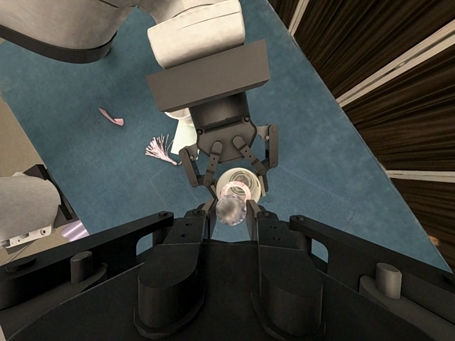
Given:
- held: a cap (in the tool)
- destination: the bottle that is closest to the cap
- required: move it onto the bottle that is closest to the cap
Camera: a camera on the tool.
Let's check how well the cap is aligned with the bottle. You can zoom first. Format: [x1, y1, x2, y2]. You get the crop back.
[190, 150, 290, 250]
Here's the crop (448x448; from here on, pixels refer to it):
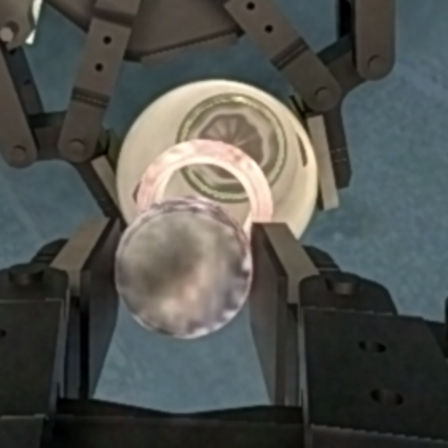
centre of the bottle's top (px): [201, 212]
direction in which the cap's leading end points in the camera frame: [0.03, -0.03, 1.00]
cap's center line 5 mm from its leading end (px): [185, 268]
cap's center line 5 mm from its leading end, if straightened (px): [184, 268]

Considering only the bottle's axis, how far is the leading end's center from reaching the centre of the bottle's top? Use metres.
Can't tell exactly from nearly end-on: probably 0.0000 to 0.0090 m. A side view would settle it.
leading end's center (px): [185, 261]

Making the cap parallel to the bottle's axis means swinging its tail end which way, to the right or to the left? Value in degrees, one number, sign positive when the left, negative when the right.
2.1
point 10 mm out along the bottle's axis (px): [200, 223]

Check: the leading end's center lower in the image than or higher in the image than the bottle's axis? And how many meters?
lower, 0.0093 m
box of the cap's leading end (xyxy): [118, 194, 252, 327]
